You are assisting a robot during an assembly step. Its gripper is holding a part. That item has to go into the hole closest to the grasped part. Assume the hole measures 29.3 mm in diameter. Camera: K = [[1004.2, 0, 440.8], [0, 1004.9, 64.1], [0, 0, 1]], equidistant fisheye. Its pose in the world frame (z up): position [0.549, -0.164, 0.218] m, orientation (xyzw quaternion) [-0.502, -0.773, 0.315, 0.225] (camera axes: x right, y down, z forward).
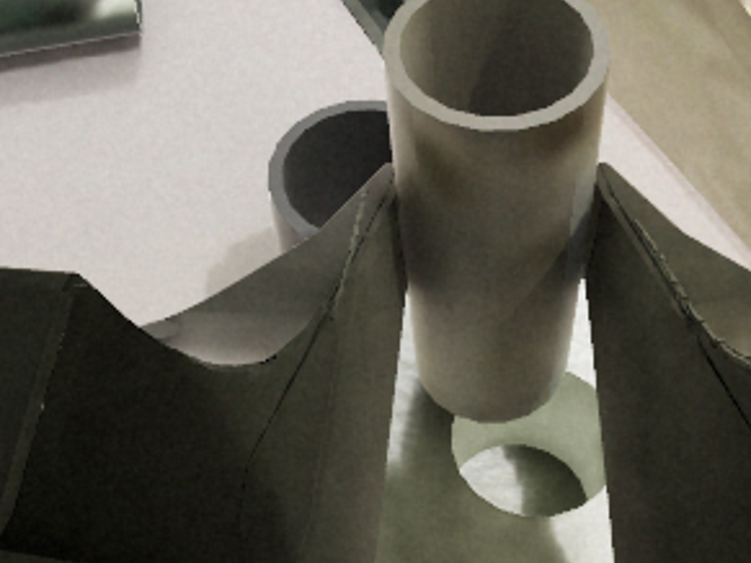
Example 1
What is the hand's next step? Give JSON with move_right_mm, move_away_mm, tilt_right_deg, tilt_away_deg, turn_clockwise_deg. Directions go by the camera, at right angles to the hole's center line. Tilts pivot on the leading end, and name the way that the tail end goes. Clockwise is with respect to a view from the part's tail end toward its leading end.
{"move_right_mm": 10.6, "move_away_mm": -12.4, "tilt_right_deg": 3, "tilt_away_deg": 2, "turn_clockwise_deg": 0}
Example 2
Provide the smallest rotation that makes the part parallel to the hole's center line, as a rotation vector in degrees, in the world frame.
[-3, -2, 0]
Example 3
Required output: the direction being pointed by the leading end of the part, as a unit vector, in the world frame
[-0.04, 0.05, -1.00]
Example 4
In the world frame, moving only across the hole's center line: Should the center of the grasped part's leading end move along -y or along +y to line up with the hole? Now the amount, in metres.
+y, 0.013 m
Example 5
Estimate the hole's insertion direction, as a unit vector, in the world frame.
[0.00, 0.00, -1.00]
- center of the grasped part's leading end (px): (491, 354)
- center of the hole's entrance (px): (536, 438)
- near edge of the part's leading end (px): (476, 422)
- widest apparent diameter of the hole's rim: 170 px
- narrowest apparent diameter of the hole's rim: 150 px
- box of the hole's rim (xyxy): [451, 364, 620, 516]
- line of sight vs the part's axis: 28°
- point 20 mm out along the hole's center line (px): (551, 386)
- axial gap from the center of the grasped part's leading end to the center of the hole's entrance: 0.004 m
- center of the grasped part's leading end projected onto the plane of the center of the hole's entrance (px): (490, 366)
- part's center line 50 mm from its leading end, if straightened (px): (518, 176)
